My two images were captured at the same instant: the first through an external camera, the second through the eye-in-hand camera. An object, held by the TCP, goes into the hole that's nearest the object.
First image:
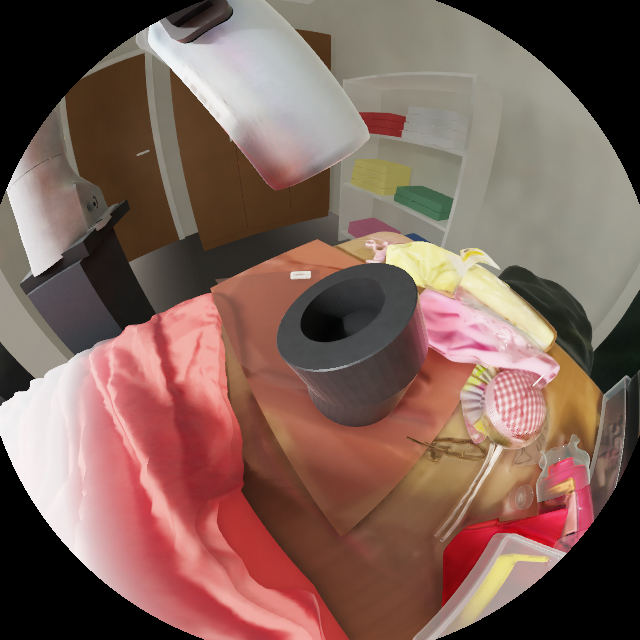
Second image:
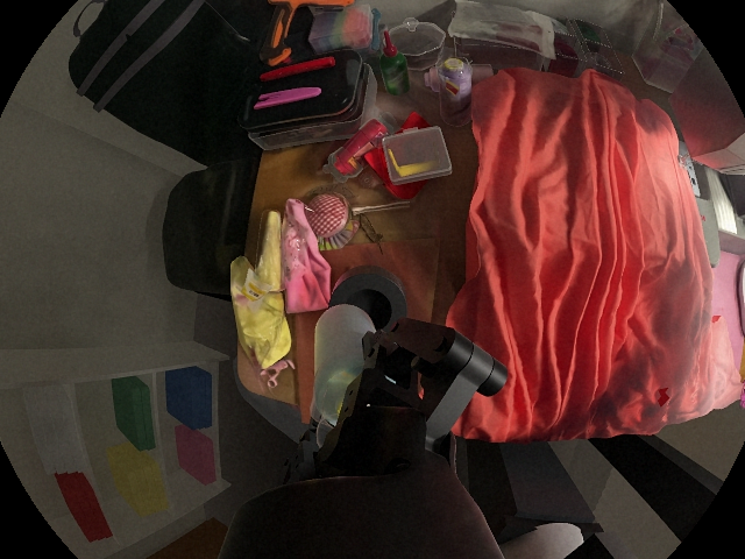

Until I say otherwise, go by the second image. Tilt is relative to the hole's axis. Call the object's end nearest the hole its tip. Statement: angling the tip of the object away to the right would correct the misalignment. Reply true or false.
true
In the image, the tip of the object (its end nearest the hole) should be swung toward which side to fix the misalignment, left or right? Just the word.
right
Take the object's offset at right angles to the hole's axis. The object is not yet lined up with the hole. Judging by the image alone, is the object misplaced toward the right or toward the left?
Toward the left
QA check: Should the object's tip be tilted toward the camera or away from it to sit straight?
The tip should be tilted 5.0° toward the camera.
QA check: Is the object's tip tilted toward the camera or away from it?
The tip is tilted 5.0° away from the camera.
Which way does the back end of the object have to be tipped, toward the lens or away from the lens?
Away from the lens
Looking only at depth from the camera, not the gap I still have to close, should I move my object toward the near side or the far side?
Toward the far side.
